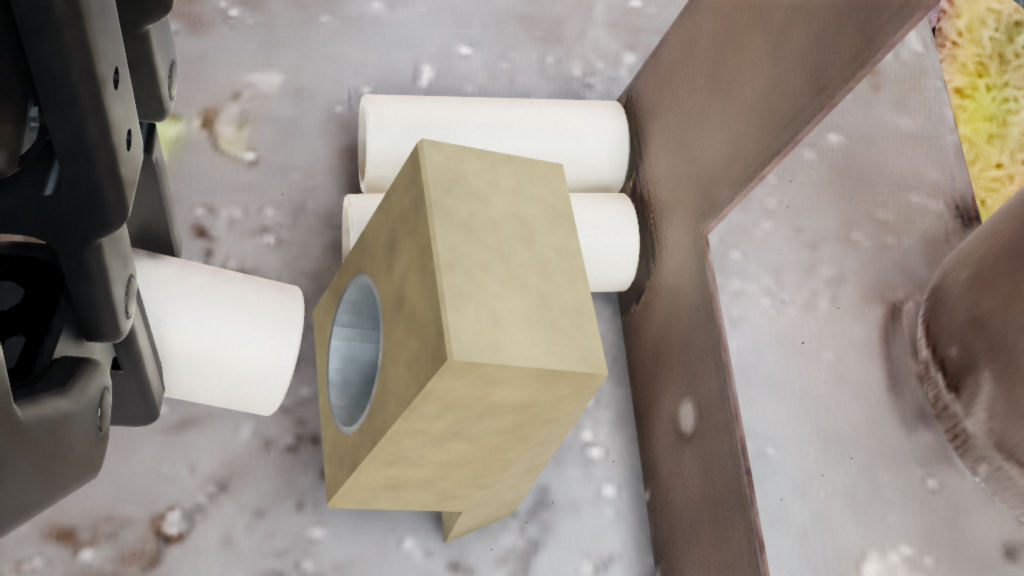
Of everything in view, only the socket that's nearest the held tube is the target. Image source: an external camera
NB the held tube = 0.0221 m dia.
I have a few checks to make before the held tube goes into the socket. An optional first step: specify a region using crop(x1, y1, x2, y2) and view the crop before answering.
crop(160, 110, 570, 520)
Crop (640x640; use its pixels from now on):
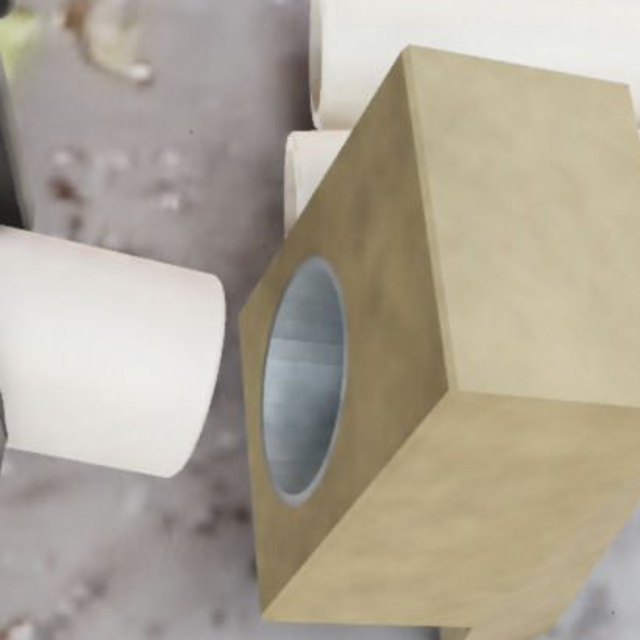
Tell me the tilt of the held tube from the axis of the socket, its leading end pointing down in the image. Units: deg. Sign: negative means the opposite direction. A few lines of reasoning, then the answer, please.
Leading end at (193, 376)
10 mm back along its center line: (101, 356)
If it were straight, that would be at (101, 367)
The difference has a component of 11.3 px up in the image
At about 9.54 px/mm, that's 11.3 / 9.54 = 1.2 mm
Its back end leans asin(1.2 / 10) = 7° that way, so its leading end points down in the image
Answer: 7
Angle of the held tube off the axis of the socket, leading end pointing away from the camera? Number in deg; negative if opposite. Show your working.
If it were straight, the held tube would be seen about 74° from end-on
It's seen about 78° from end-on
Its back end leans 78 - 74 = 4° away from the camera, so its leading end points towards the camera
Answer: -4
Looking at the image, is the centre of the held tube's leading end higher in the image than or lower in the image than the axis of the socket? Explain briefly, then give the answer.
Leading end at (193, 376), socket at (301, 379)
Gap along the axis ≈ 12.3 mm
Pushed straight in, it lands at (302, 386)
Its miss has a component of 7.0 px down in the image
Scale that way ≈ 9.07 px/mm
Offset = 7.0 / 9.07 = 0.8 mm
Answer: Lower
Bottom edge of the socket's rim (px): (289, 495)
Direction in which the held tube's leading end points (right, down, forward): [0.90, 0.23, 0.38]
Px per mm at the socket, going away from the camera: 3.0
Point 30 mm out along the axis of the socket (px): (26, 353)
